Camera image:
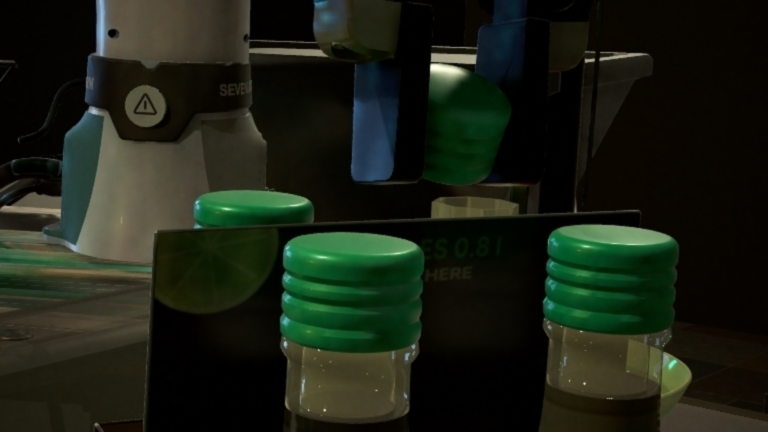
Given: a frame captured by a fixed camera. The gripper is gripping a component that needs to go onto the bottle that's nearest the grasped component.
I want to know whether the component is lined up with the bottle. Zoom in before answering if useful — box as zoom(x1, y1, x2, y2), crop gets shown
zoom(290, 0, 550, 260)
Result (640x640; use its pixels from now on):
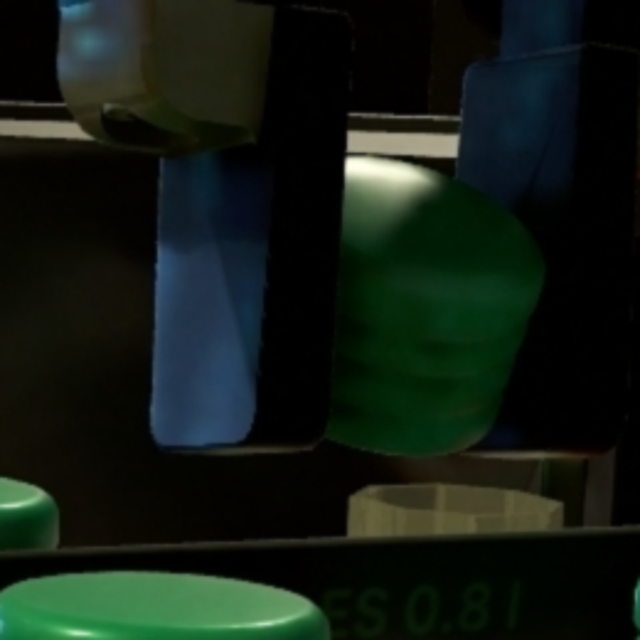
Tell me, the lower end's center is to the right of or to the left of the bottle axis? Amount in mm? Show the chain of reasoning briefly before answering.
Lower end at [358, 384], bottle at [457, 499]
Gap along the axis ≈ 11.4 mm
Pushed straight on, it lands at [351, 508]
Its miss has a component of 104.9 px to the left
Scale that way ≈ 10.78 px/mm
Offset = 104.9 / 10.78 = 9.7 mm
Answer: 9.7 mm left
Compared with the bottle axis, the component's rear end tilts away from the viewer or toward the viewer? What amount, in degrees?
21° toward
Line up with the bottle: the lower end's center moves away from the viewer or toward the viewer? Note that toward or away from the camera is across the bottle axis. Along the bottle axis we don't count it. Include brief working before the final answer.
Lower end at [358, 384], bottle at [457, 499]
Gap along the axis ≈ 11.4 mm
Pushed straight on, it lands at [351, 508]
Its miss has a component of 14.0 px toward the viewer
Scale that way ≈ 1.58 px/mm
Offset = 14.0 / 1.58 = 8.9 mm
Answer: away
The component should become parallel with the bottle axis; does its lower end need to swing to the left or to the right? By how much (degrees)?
14° right
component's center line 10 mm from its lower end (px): [389, 290]
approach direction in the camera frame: [-0.05, 0.99, 0.16]
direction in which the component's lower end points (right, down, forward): [-0.27, 0.82, 0.50]
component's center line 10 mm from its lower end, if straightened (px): [363, 275]
